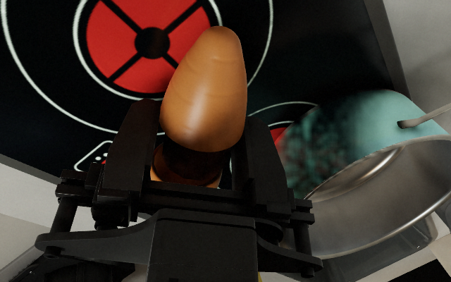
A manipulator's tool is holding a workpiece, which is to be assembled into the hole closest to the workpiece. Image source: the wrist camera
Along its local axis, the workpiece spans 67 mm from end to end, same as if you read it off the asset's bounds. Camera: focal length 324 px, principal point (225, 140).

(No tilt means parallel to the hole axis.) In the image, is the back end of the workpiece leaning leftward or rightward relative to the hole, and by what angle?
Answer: Rightward, 5°
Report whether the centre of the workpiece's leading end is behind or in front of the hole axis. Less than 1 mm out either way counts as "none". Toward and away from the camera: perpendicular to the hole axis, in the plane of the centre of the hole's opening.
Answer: in front
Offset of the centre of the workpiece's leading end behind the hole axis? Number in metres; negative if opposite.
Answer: -0.002
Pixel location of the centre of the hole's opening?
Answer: (187, 161)
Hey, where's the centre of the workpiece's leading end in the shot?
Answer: (194, 155)
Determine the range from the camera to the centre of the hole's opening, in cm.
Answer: 16.8 cm
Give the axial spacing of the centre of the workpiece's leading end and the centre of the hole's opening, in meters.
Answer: 0.007 m
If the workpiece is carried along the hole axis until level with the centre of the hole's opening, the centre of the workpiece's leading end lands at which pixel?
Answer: (193, 165)
